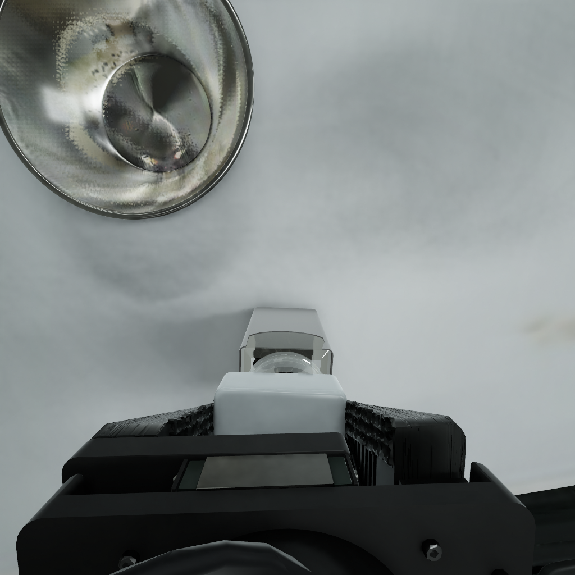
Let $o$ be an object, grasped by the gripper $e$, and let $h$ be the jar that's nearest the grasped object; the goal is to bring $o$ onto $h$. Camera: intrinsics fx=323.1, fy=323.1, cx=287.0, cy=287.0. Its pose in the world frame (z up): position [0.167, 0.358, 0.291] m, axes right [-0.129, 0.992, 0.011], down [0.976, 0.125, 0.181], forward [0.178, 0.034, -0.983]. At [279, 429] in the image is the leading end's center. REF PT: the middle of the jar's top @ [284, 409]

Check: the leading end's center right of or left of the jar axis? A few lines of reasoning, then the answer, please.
Leading end at [279, 429], jar at [284, 409]
Gap along the axis ≈ 17.3 mm
Pushed straight on, it lands at [279, 410]
Its miss has a component of 5.1 px left
Scale that way ≈ 1.75 px/mm
Offset = 5.1 / 1.75 = 2.9 mm
Answer: Left
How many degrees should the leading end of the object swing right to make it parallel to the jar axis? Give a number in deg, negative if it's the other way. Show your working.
Leading end at [279, 429]
10 mm back along its center line: [279, 439]
If it were straight, that would be at [278, 441]
The difference has a component of 0.1 px right
At about 2.05 px/mm, that's 0.1 / 2.05 = 0.0 mm
Its tail end leans asin(0.0 / 10) = 0° that way
Answer: 0
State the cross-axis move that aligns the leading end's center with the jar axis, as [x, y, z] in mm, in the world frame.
[-1.1, 2.8, 0.0]
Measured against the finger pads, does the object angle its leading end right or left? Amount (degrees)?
Unclear from this view: somewhere between 23° left and 7° right. A closer look or another angle would help.
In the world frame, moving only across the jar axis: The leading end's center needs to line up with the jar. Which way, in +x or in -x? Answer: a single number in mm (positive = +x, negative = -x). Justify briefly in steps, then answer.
Move right ≈ 2.9 mm, along [-0.12, 0.99, 0.00]
Move away from the camera ≈ -0.7 mm, along [0.99, 0.12, 0.00]
x: 2.9 × -0.12 + -0.7 × 0.99 = -1.0 mm
Answer: -1.0
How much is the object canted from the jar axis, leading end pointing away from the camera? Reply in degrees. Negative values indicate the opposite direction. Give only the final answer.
8
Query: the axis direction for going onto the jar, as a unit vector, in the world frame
[0.00, 0.00, -1.00]
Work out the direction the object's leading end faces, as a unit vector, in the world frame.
[0.13, 0.01, -0.99]
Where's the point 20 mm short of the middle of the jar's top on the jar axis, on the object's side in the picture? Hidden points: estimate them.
[284, 431]
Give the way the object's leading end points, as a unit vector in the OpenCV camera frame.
[-0.02, -0.05, 1.00]
